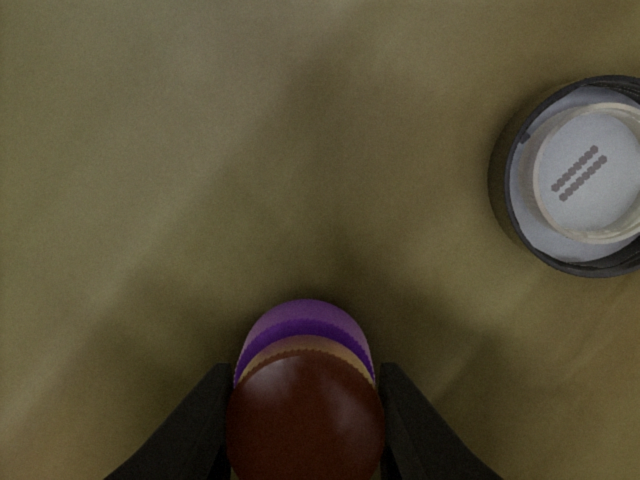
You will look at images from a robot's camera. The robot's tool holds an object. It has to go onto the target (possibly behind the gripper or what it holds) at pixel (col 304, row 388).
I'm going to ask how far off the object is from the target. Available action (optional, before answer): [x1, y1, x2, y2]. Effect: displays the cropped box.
[200, 180, 500, 480]
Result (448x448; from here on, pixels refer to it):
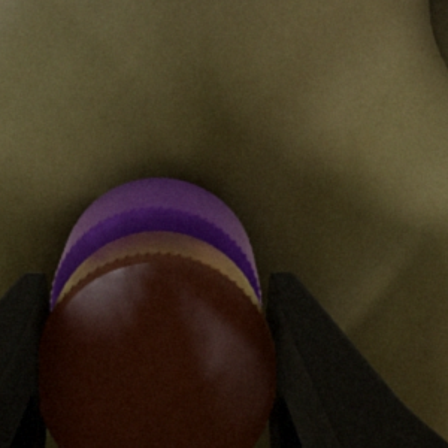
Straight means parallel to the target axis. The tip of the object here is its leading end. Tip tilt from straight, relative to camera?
10° away from the camera.
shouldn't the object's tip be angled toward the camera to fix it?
yes
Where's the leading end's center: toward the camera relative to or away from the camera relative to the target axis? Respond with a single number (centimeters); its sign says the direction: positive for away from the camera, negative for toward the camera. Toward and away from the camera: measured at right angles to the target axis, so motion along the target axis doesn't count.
+0.04
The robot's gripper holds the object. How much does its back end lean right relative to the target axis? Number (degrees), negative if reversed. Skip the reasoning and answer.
0
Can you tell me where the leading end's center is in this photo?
(158, 336)
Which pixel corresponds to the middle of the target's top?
(155, 311)
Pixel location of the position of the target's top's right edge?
(262, 318)
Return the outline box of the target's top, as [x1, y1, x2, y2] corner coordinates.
[50, 209, 261, 408]
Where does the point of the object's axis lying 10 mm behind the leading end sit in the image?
(157, 359)
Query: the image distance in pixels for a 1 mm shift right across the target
6.8
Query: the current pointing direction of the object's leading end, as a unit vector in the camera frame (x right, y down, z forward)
[-0.01, 0.01, 1.00]
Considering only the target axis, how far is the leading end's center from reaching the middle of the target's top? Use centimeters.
0.75 cm
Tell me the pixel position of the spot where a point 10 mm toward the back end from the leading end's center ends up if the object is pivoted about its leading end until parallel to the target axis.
(155, 372)
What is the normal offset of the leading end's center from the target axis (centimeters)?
0.07
